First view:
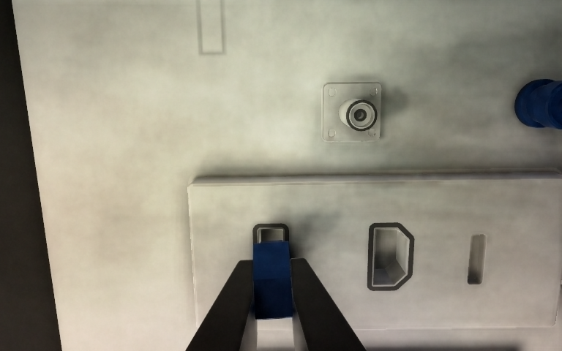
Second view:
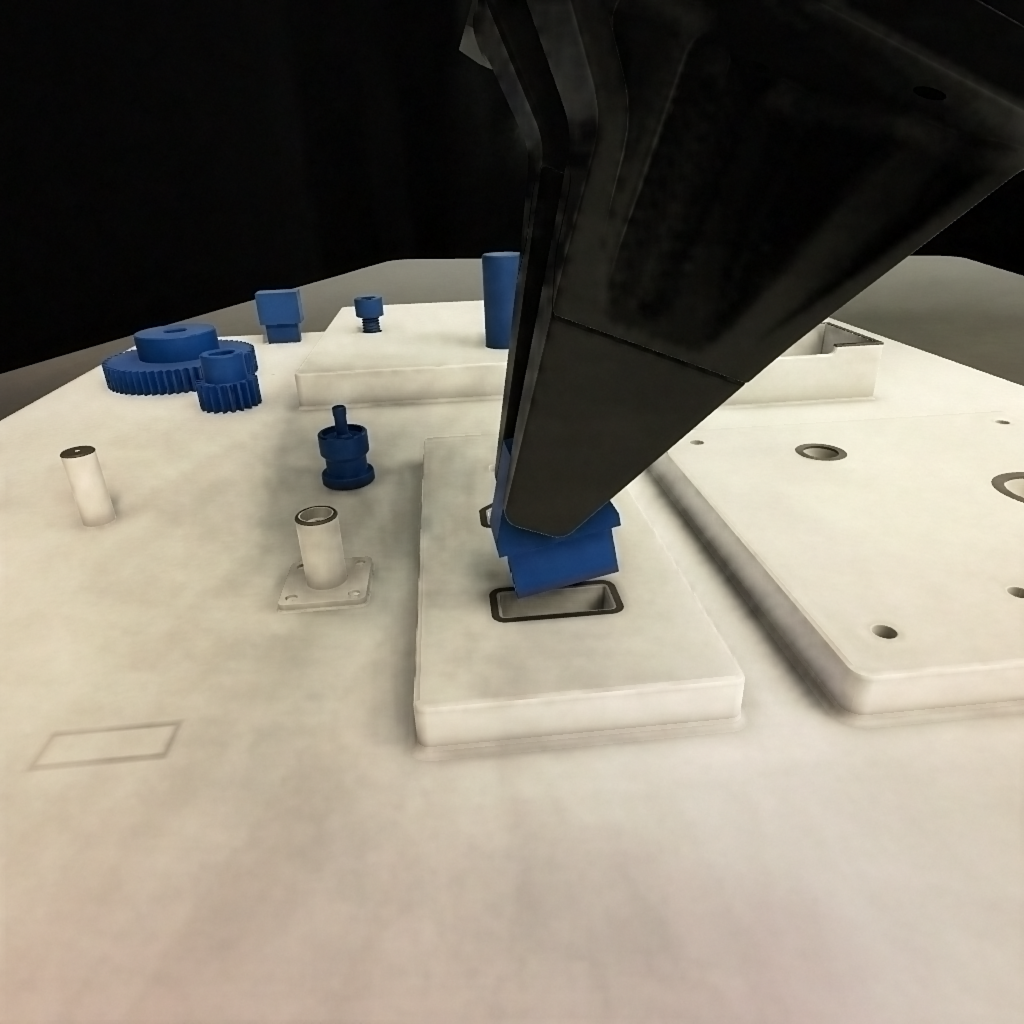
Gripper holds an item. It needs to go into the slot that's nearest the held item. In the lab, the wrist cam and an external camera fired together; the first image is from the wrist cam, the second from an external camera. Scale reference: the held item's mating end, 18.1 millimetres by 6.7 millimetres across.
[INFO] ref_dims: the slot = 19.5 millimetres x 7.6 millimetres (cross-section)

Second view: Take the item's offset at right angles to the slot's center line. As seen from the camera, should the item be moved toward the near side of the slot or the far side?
near
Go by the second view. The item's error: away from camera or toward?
Away from the camera.
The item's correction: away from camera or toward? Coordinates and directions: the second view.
Toward the camera.
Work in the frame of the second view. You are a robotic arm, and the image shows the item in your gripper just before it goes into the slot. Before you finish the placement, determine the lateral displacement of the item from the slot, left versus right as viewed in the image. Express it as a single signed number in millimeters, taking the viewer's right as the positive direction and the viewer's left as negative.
+1.6 mm
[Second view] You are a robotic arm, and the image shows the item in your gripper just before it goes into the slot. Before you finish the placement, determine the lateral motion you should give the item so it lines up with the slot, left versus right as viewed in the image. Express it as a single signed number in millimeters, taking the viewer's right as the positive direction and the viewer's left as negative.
-1.6 mm
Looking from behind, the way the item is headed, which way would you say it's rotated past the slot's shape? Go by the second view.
Counterclockwise.
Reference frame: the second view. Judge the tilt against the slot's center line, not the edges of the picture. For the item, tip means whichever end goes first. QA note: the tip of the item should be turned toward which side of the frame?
Left
